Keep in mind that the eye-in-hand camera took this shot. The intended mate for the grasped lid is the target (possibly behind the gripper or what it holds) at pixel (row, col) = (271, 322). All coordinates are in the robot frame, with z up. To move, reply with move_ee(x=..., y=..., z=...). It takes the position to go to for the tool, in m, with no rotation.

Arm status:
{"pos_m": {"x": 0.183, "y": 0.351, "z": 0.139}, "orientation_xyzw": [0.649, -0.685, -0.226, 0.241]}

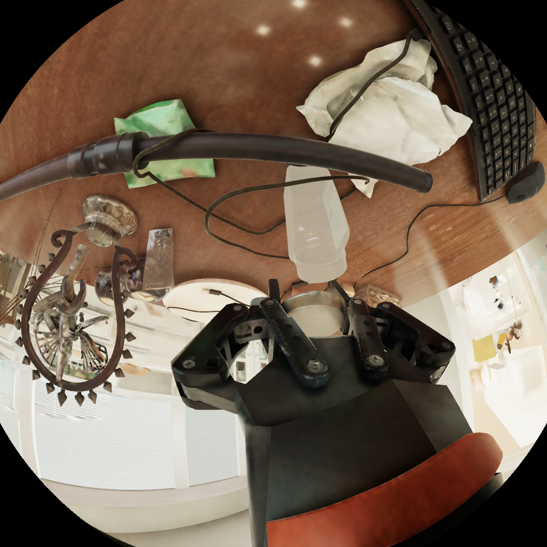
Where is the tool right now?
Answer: {"x": 0.183, "y": 0.351, "z": 0.139}
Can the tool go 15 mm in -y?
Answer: move_ee(x=0.183, y=0.336, z=0.139)
